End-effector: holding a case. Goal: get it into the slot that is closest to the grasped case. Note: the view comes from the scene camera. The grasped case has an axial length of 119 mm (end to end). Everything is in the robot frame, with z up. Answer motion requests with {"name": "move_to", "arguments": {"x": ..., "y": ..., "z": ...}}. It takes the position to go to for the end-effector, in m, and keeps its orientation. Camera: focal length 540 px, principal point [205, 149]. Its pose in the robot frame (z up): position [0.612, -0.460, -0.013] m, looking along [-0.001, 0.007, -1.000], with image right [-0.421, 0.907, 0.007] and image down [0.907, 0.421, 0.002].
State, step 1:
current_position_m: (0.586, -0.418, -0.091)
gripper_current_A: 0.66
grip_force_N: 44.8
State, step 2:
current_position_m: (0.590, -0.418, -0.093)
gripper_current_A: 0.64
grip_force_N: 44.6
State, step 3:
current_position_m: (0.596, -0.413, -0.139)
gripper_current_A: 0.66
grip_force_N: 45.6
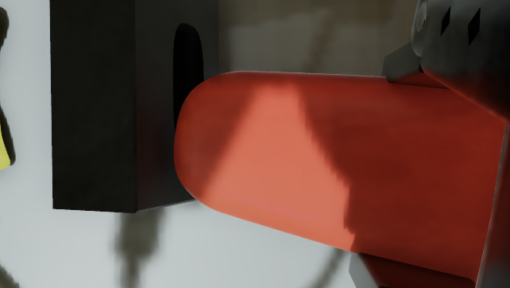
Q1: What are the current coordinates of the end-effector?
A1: (0.596, -0.413, -0.139)
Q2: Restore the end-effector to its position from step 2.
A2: {"name": "move_to", "arguments": {"x": 0.590, "y": -0.418, "z": -0.093}}
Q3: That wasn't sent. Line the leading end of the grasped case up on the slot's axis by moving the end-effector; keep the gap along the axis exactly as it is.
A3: {"name": "move_to", "arguments": {"x": 0.582, "y": -0.414, "z": -0.150}}
